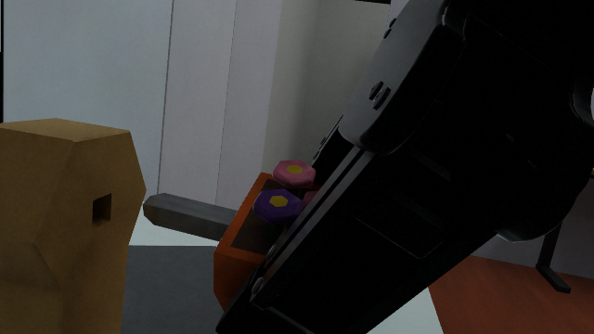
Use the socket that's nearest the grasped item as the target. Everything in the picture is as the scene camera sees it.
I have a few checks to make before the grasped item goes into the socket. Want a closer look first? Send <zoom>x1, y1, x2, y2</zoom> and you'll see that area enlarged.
<zoom>30, 110, 250, 330</zoom>
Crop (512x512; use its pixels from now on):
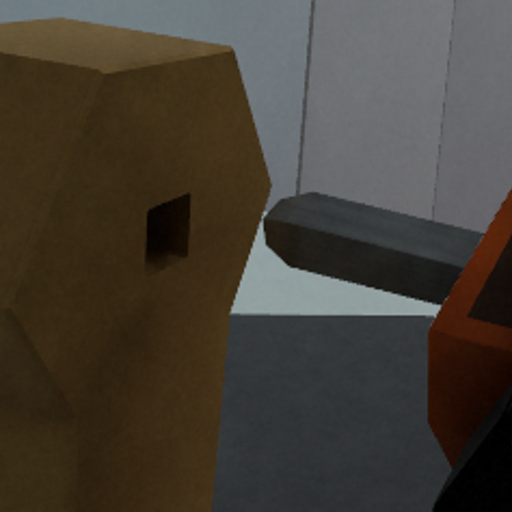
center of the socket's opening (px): (168, 234)
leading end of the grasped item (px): (271, 221)
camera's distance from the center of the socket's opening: 12.7 cm
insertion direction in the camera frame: [-0.98, -0.17, 0.12]
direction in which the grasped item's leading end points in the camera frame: [-0.97, -0.22, 0.14]
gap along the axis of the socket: 10 mm
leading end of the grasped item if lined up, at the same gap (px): (248, 249)
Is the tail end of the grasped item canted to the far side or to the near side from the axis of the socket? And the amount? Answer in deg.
0 deg
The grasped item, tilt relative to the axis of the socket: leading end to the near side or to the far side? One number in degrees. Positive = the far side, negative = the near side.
0
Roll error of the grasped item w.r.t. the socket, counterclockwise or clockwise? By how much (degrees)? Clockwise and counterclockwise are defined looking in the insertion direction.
counterclockwise, 21 deg
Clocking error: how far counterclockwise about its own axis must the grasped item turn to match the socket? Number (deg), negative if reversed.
-21
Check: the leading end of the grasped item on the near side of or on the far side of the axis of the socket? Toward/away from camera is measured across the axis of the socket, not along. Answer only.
far side
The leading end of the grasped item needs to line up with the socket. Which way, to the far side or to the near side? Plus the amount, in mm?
near side, 4 mm
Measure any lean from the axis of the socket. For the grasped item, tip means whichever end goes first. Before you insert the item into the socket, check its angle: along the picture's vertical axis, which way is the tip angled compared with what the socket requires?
Up
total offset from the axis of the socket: 6 mm
